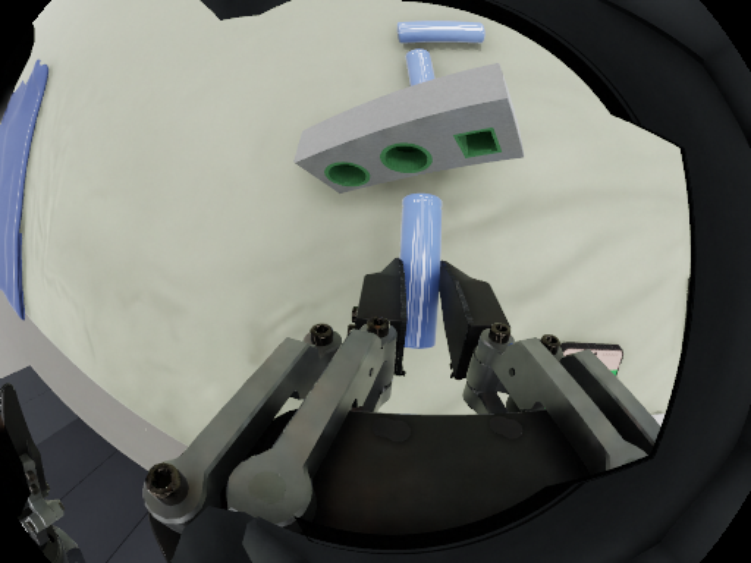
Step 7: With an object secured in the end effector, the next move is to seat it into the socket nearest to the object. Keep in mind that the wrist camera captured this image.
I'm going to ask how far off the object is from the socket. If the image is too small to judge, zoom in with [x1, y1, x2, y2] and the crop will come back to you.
[320, 70, 560, 310]
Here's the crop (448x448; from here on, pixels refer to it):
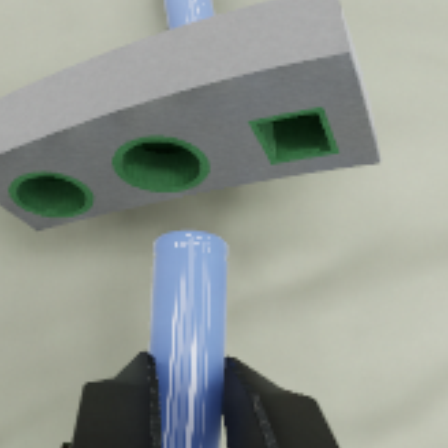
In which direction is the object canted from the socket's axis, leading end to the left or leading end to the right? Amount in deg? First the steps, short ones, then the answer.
Leading end at (190, 241)
30 mm back along its center line: (186, 364)
If it were straight, that would be at (184, 360)
The difference has a component of 2.9 px to the right
At about 4.36 px/mm, that's 2.9 / 4.36 = 0.7 mm
Its rear end leans asin(0.7 / 30) = 1° that way, so its leading end points to the left
Answer: left, 1°
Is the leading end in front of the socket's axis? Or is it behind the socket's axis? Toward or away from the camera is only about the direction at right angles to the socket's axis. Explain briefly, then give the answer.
Leading end at (190, 241), socket at (160, 166)
Gap along the axis ≈ 19.8 mm
Pushed straight in, it lands at (193, 174)
Its miss has a component of 6.6 px away from the viewer
Scale that way ≈ 2.24 px/mm
Offset = 6.6 / 2.24 = 2.9 mm
Answer: behind
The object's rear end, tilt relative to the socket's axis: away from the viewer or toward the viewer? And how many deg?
away, 10°
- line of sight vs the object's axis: 71°
